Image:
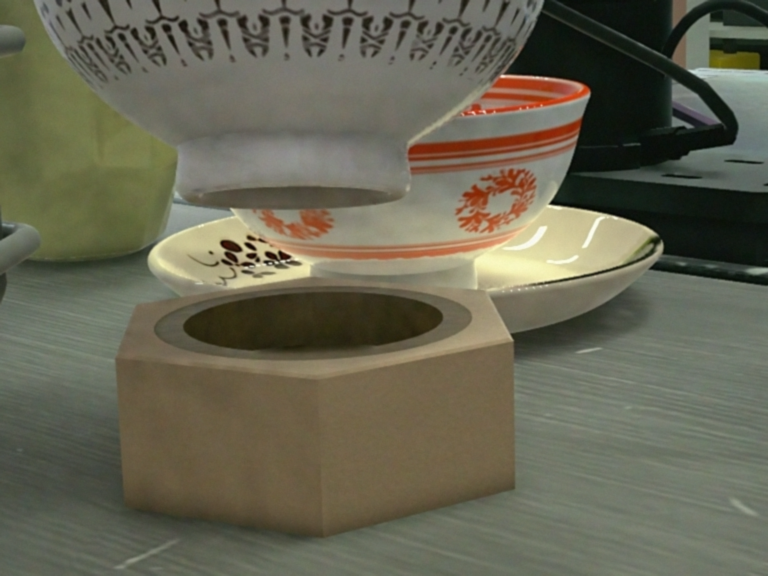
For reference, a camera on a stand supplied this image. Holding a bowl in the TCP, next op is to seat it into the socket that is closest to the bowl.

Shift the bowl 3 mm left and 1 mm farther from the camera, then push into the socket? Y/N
No. That move goes the wrong way. Tilt the bowl's top 15° closer to the camera, pivoting on its bottom. Shift the bowl 3 mm right and 1 mm farther from the camera. Then slide it straight in.
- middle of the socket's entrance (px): (313, 319)
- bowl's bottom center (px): (293, 198)
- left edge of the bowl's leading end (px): (177, 200)
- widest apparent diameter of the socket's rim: 260 px
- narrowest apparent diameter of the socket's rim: 60 px
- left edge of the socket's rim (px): (183, 325)
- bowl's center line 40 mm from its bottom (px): (291, 8)
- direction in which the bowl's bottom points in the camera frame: [0.01, 1.00, -0.06]
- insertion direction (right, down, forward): [0.03, 0.98, 0.21]
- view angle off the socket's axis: 77°
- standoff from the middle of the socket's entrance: 26 mm
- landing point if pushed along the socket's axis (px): (298, 321)
